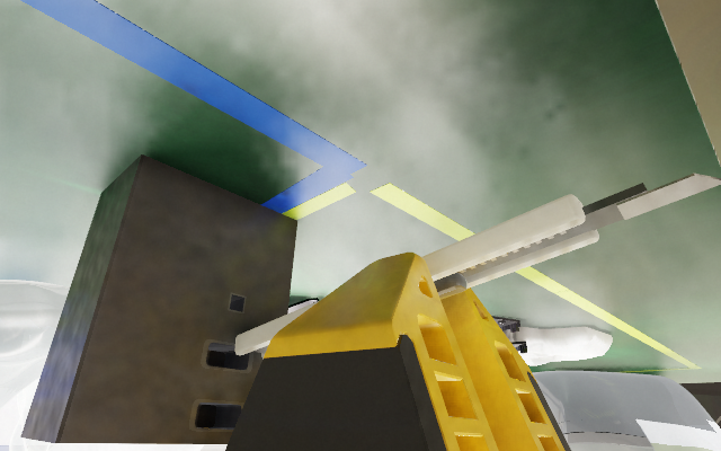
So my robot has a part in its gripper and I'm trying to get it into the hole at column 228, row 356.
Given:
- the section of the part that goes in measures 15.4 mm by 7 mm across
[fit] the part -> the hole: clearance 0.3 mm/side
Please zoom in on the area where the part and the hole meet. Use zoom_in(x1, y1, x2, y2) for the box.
zoom_in(170, 240, 320, 390)
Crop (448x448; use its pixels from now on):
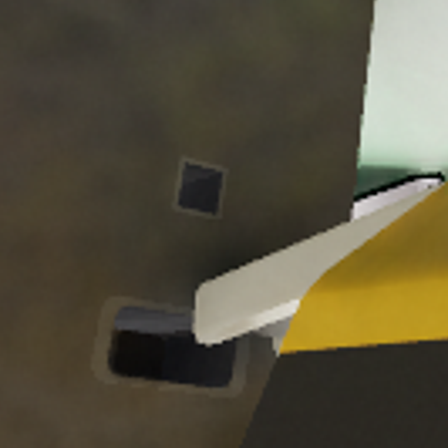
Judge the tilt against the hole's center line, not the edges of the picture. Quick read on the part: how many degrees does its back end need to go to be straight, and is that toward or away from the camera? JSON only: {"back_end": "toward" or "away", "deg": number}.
{"back_end": "toward", "deg": 8}
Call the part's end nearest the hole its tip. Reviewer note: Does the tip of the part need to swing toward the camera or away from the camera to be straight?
The tip needs to swing 8° away from the camera.
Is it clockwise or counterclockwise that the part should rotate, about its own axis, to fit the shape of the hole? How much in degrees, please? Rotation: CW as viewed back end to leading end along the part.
0 degrees
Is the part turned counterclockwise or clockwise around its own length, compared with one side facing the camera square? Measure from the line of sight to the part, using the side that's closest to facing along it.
Clockwise
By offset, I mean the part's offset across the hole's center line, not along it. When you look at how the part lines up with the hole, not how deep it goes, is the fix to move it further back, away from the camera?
No
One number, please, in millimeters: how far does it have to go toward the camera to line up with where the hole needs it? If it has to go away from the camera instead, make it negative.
+7.8 mm
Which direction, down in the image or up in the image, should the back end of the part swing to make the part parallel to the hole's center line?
Down
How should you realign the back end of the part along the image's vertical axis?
Tilt it down
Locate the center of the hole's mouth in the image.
(175, 347)
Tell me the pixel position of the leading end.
(242, 325)
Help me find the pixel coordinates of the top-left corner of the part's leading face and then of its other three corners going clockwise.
(190, 284), (292, 307), (291, 364), (187, 344)
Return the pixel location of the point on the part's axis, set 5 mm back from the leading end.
(270, 314)
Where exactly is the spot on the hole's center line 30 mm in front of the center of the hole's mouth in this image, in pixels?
(331, 323)
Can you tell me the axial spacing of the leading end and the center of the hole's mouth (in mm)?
2.1 mm
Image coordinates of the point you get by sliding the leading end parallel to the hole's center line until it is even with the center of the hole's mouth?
(232, 326)
